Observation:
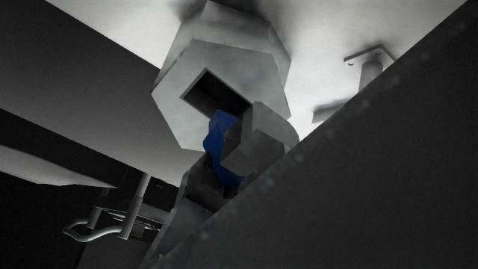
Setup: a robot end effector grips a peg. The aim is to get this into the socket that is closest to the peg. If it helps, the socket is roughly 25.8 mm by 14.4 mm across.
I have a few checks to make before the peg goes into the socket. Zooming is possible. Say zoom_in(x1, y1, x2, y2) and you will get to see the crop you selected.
zoom_in(170, 60, 330, 220)
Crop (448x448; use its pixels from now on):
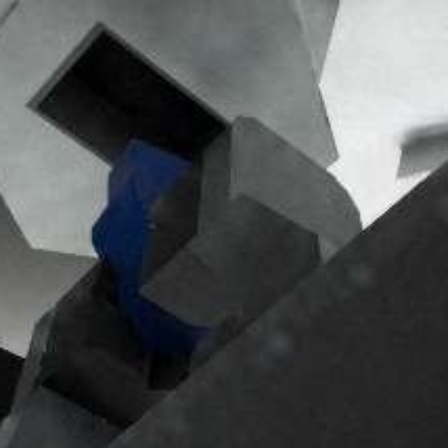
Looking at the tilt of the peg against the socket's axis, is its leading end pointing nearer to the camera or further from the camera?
nearer
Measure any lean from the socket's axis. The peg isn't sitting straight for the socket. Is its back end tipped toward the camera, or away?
Away
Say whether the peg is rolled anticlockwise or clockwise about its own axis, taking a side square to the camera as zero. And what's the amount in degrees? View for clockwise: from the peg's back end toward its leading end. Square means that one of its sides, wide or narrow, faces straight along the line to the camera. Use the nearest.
35.2° clockwise
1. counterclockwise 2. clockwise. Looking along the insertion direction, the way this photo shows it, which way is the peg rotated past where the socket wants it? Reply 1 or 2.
1
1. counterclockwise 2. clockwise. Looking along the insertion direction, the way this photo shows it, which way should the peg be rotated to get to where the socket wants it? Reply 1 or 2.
2
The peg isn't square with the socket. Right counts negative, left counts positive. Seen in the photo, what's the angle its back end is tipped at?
-3.4°
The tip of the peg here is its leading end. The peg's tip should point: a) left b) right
b
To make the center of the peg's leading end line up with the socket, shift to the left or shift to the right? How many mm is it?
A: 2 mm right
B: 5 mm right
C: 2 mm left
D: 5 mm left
D
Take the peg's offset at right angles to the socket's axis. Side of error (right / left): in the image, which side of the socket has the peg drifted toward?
Right
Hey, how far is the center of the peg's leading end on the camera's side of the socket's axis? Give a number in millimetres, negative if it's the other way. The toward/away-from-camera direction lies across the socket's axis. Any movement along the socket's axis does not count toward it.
-4
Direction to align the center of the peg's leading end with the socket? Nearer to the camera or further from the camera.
nearer
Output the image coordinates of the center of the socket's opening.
[146, 127]
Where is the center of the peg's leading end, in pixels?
[183, 183]
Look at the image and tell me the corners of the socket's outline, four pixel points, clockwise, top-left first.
[103, 30], [254, 147], [184, 213], [35, 107]
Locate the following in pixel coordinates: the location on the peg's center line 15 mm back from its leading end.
[191, 266]
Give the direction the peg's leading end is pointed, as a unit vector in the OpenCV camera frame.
[-0.07, -0.66, 0.75]
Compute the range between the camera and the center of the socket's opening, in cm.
12.0 cm
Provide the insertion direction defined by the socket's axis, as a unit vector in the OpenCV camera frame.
[-0.01, -0.57, 0.82]
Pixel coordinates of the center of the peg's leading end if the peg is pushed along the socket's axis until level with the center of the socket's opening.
[183, 152]
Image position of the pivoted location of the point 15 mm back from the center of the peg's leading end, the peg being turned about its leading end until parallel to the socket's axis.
[184, 254]
